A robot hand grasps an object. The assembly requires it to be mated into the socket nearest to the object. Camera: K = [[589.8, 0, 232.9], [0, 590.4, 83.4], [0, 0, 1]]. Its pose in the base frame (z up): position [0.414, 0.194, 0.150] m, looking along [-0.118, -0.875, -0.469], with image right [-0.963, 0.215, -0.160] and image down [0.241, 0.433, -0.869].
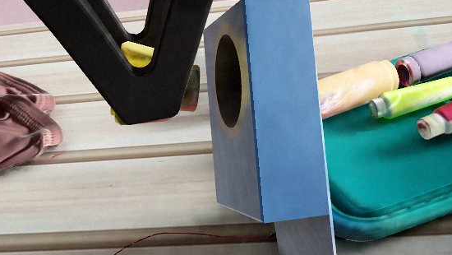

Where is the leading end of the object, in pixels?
(197, 88)
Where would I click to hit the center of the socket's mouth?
(227, 81)
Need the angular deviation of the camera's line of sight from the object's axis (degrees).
83.8 deg
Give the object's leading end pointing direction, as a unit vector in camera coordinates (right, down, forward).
[0.98, 0.06, 0.17]
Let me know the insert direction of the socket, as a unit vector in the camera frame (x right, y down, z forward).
[0.96, -0.06, 0.28]
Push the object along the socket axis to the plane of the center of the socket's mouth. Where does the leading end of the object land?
(226, 86)
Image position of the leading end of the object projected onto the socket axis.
(198, 83)
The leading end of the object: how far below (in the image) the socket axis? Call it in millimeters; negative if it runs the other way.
1.5
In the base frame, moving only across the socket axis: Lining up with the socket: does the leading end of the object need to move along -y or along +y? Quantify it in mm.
+y, 0.8 mm
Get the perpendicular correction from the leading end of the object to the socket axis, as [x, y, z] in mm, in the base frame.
[-0.5, 0.8, 2.0]
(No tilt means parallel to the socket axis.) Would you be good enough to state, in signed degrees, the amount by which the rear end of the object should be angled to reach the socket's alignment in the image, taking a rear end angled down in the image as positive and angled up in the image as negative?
+7.3°
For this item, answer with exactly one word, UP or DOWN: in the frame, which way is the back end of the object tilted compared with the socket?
UP
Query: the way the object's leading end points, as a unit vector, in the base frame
[-0.95, 0.09, -0.29]
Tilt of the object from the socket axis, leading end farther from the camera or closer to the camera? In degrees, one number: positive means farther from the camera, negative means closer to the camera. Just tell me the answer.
-6.2
